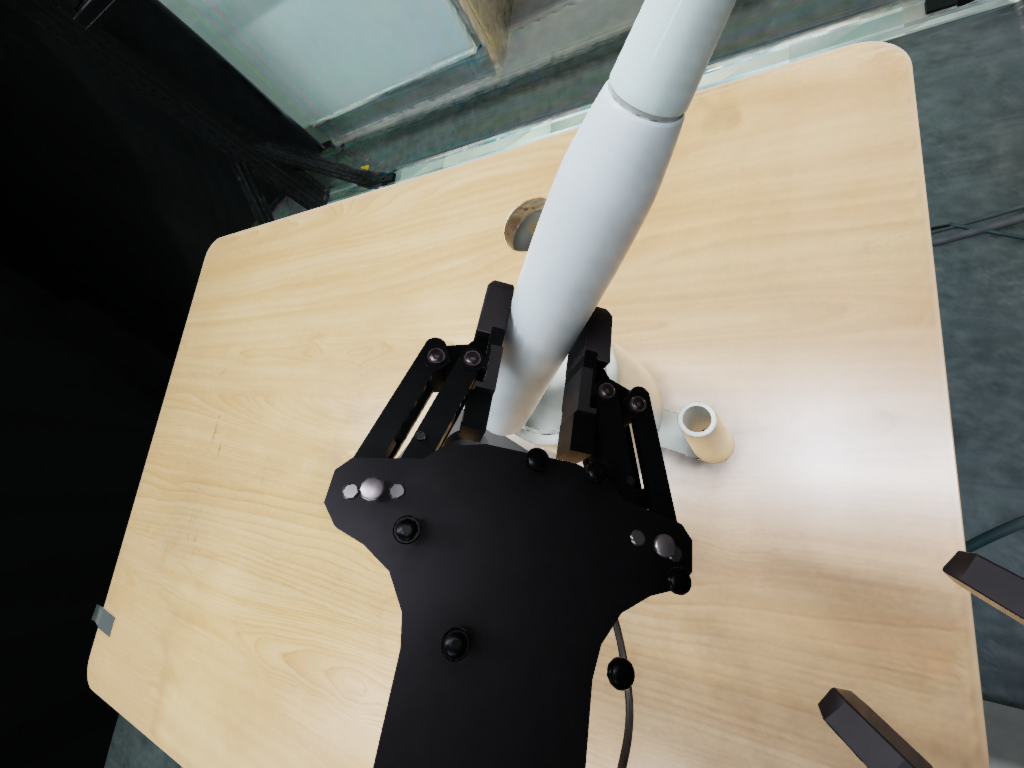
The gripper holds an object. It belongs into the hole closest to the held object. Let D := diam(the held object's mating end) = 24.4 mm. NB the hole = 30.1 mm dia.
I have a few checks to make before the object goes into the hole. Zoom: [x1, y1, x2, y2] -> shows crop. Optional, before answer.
[400, 290, 640, 530]
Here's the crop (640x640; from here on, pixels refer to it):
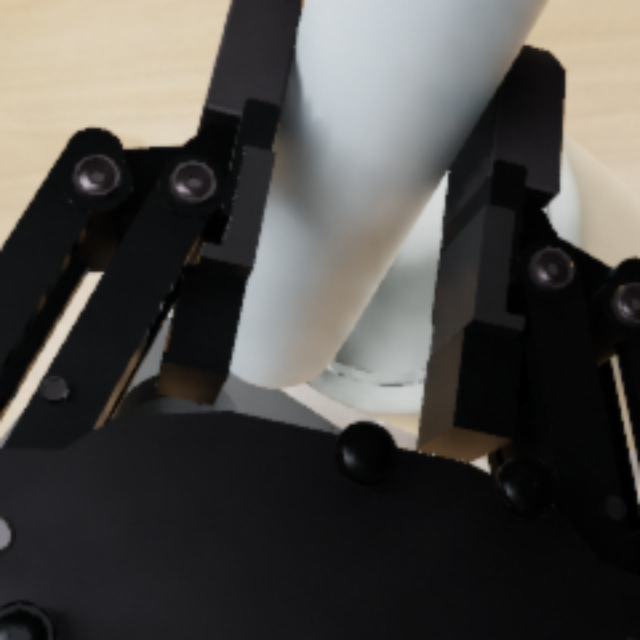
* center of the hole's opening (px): [178, 433]
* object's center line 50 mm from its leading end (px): [336, 186]
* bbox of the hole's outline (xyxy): [112, 371, 244, 498]
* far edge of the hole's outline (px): [202, 376]
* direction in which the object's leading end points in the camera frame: [-0.20, 0.45, 0.87]
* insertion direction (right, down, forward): [-0.20, 0.45, 0.87]
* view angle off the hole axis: 19 deg
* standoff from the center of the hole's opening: 65.6 mm
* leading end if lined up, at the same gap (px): [218, 318]
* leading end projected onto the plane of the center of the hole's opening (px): [221, 439]
